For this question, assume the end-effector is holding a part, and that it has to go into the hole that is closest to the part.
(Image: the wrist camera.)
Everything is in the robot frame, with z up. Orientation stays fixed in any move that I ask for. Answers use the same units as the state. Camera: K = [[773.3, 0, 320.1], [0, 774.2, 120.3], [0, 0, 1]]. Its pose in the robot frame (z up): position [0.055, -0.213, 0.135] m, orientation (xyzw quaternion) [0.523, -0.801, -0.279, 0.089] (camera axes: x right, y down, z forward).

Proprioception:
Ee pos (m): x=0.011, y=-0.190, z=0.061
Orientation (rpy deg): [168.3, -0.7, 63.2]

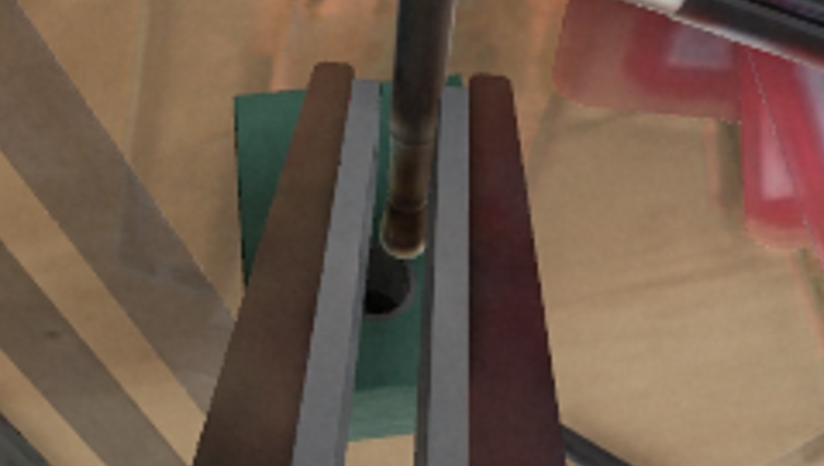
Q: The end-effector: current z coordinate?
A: 0.061 m
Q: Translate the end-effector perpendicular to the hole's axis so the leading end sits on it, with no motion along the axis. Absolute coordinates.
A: x=0.012, y=-0.187, z=0.063
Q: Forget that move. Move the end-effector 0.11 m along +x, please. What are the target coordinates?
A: x=0.121, y=-0.190, z=0.061
